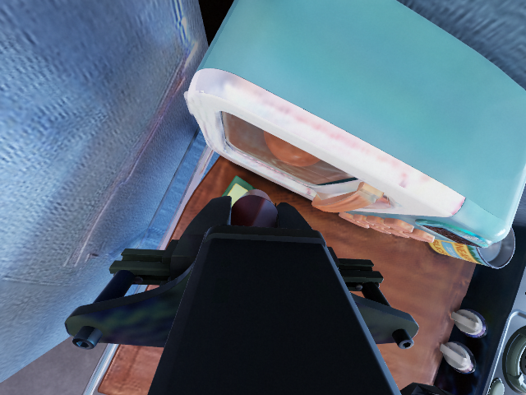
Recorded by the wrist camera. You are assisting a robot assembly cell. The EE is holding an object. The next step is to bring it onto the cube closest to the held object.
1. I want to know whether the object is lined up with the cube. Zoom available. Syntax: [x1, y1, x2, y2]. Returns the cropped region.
[180, 140, 310, 270]
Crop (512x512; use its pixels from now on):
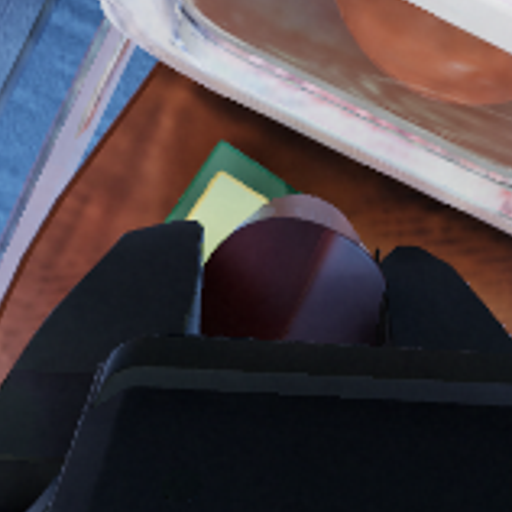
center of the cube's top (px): (239, 255)

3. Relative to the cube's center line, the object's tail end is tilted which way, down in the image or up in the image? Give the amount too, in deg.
down, 5.2°
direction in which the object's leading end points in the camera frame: [-0.02, -0.08, 1.00]
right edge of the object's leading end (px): (358, 256)
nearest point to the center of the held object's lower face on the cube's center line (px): (241, 257)
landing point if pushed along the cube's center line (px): (293, 254)

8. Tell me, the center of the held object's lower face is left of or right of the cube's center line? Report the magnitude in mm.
right, 12.4 mm

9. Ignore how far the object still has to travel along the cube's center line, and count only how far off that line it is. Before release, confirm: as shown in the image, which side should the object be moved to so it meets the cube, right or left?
Left

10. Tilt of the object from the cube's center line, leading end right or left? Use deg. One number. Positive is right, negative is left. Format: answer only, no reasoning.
7.8

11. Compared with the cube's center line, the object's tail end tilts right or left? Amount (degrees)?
left, 7.8°

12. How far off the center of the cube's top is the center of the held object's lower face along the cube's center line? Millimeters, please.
Unclear when looking along the axis: probably 4 to 23 mm. A look from the side would help.
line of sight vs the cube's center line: 3.1°
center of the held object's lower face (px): (297, 255)
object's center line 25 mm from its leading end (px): (295, 271)

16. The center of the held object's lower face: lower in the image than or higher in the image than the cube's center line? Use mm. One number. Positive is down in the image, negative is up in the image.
-0.3
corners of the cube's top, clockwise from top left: (219, 167), (327, 237), (259, 344), (148, 274)
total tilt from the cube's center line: 9.4°
